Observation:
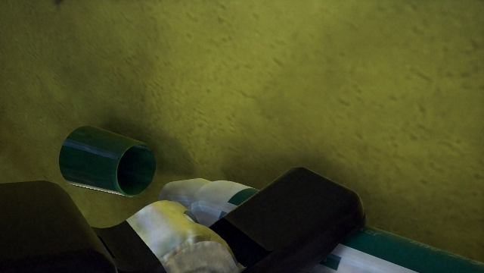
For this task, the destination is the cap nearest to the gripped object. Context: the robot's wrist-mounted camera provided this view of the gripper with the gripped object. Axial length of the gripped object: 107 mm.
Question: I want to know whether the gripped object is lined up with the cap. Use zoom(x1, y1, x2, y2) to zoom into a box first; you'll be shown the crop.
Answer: zoom(70, 73, 270, 273)
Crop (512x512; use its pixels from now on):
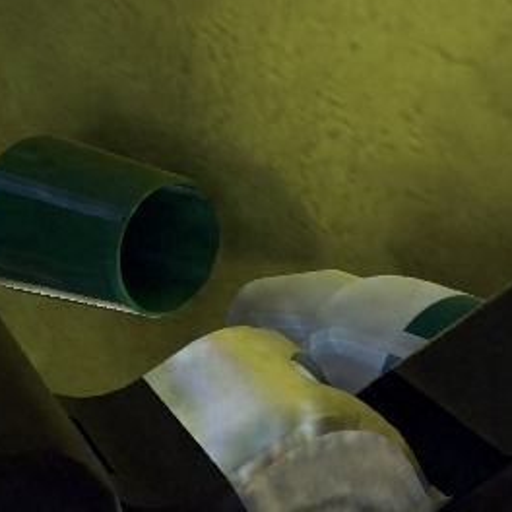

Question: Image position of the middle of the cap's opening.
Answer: (170, 248)

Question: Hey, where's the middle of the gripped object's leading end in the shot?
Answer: (257, 316)

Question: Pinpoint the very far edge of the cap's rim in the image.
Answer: (213, 261)

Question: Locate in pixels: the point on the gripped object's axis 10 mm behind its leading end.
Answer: (319, 340)

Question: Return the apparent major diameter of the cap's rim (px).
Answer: 132

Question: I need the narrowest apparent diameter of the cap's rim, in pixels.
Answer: 93

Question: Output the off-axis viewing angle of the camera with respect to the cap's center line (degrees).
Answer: 45.8

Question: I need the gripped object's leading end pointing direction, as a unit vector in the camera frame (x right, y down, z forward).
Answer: [-0.70, -0.17, 0.69]

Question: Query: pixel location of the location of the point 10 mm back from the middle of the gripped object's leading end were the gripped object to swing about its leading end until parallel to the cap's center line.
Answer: (331, 337)

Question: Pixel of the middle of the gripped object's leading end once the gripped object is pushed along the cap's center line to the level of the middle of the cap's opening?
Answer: (156, 286)

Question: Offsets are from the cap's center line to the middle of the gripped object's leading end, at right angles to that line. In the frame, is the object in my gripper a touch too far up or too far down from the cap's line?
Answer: down

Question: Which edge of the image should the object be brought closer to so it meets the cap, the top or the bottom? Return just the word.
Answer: top

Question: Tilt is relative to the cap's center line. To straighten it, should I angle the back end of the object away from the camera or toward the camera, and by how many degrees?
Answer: Away from the camera, 9.2 degrees

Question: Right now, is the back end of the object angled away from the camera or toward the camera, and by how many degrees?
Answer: Toward the camera, 9.2 degrees

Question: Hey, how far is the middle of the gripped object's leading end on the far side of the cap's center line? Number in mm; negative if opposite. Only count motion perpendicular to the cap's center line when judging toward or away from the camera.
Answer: 0

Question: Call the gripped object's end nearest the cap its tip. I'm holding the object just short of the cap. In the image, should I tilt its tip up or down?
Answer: Down

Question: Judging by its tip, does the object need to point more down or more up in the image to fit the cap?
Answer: down
